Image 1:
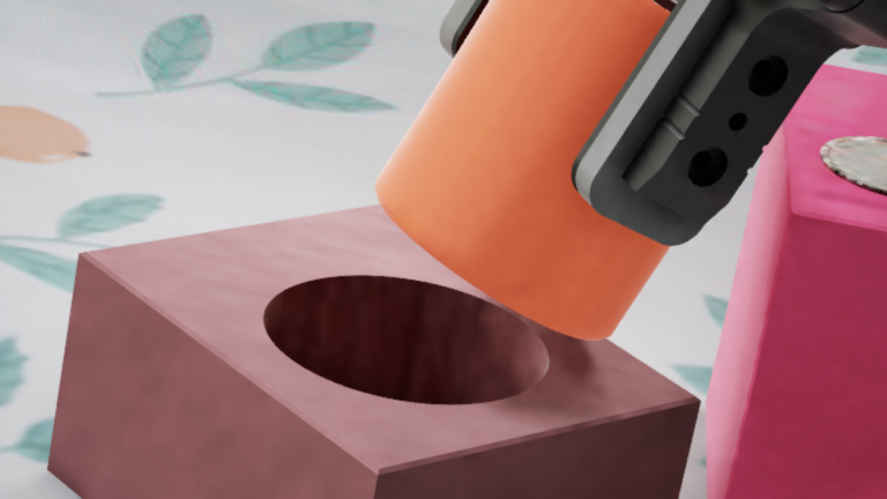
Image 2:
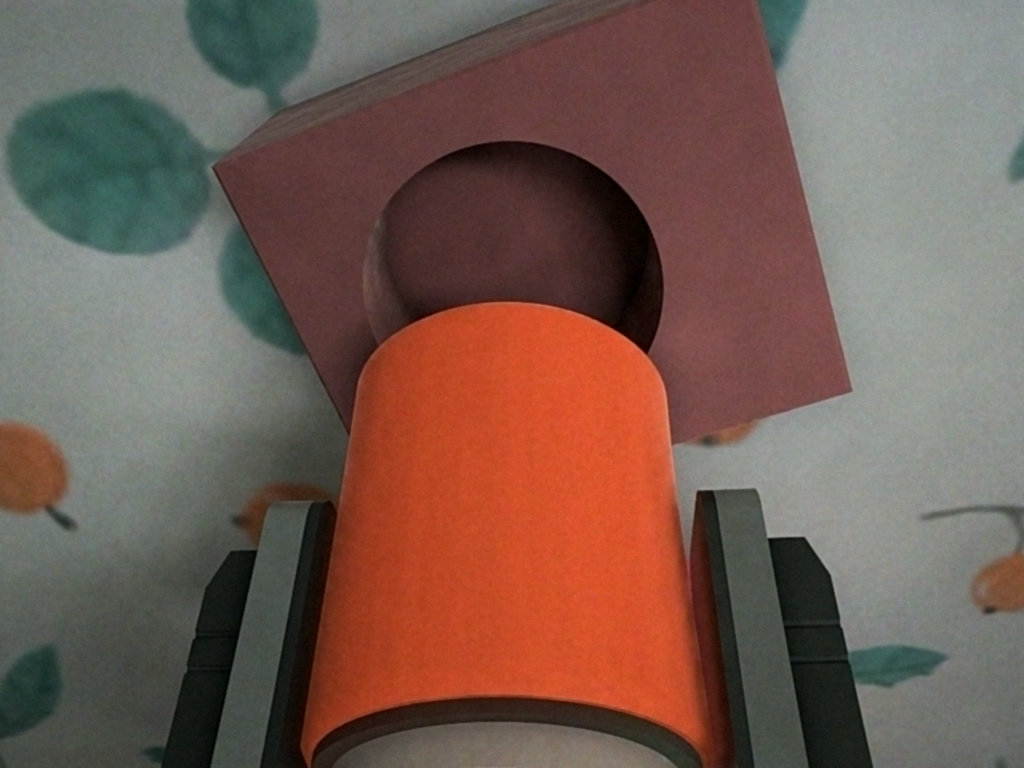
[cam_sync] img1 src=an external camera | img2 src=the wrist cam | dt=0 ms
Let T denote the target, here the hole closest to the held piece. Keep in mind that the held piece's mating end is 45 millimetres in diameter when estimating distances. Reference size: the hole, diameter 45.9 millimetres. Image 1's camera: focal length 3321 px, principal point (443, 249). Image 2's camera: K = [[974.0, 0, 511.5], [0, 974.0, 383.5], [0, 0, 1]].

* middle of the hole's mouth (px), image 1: (406, 337)
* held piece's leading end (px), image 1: (490, 263)
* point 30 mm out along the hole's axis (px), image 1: (439, 163)
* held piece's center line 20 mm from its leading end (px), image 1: (559, 158)
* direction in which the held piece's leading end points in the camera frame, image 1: [-0.54, 0.82, 0.21]
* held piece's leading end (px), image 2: (512, 405)
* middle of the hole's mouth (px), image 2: (513, 295)
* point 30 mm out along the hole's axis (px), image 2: (506, 386)
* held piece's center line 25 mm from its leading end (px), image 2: (508, 562)
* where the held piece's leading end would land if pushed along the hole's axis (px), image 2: (514, 366)
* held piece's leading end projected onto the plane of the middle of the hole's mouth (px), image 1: (475, 337)

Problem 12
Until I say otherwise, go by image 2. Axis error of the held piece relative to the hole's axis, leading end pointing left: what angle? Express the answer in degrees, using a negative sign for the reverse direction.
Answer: 2

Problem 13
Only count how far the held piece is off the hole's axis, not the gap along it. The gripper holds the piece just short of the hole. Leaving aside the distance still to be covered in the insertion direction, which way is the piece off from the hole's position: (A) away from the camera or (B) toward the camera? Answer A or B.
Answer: A

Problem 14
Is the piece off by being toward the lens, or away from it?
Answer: Away from the lens, 11.7 mm.

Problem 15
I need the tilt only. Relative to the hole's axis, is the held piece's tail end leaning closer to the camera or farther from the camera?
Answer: farther

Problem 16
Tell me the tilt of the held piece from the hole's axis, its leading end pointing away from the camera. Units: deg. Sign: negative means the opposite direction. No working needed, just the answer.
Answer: -24

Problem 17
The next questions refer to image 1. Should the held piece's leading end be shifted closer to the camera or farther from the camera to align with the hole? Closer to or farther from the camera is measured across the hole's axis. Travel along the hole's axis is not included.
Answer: closer
